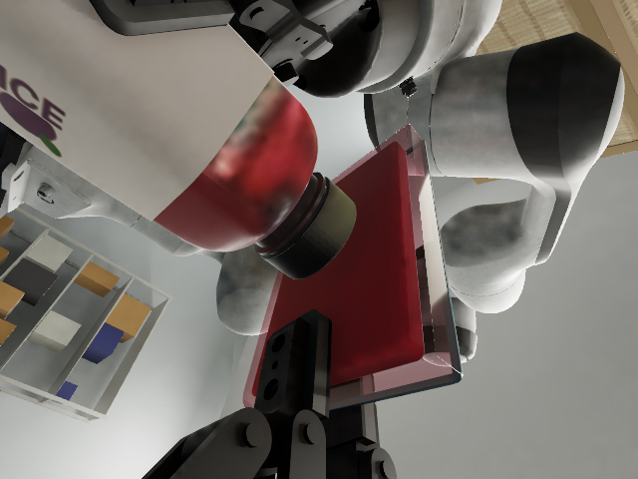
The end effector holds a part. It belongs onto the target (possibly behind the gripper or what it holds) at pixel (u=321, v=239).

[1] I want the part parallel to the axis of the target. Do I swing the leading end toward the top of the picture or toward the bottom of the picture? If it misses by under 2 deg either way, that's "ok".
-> ok
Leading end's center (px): (334, 249)
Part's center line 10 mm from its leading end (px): (349, 261)
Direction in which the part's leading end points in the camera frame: [-0.70, -0.57, -0.43]
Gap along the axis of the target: 7.0 mm
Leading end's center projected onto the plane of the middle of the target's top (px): (323, 240)
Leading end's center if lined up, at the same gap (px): (332, 248)
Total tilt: 0 deg
